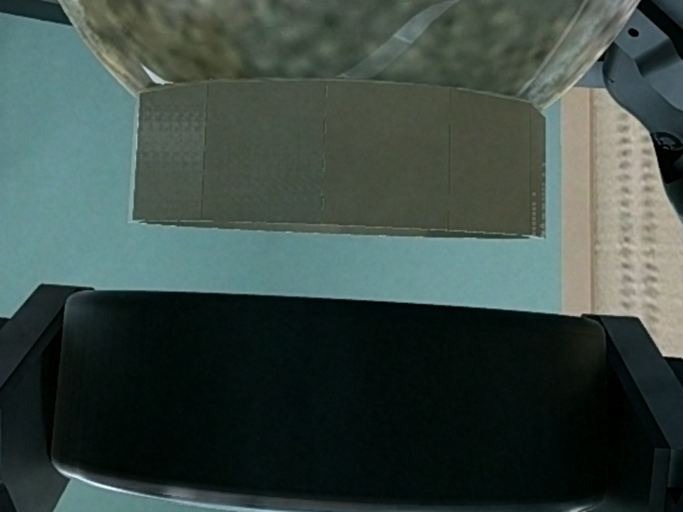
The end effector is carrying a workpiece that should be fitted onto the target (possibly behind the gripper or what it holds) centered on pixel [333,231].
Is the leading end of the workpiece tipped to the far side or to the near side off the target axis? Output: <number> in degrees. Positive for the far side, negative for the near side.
4
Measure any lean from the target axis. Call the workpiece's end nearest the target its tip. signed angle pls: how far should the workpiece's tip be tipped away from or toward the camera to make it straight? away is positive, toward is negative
-4°
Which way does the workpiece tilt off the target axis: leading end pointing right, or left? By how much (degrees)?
0 degrees
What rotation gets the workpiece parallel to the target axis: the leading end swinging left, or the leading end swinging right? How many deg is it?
0 degrees
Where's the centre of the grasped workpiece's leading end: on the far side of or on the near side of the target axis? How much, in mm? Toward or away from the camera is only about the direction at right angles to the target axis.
Hard to tell from this view: probably between 32.0 mm to the near side and 2.0 mm to the near side. A closer look or another angle would help.
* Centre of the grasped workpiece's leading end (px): (332, 306)
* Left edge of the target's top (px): (127, 222)
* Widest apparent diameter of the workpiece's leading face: 537 px
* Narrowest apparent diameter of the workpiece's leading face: 15 px
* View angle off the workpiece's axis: 89 degrees
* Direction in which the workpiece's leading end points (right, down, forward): [0.05, -0.97, 0.24]
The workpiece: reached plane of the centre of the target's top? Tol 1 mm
No
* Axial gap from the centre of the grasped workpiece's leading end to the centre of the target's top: 9.7 mm
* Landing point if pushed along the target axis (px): (334, 227)
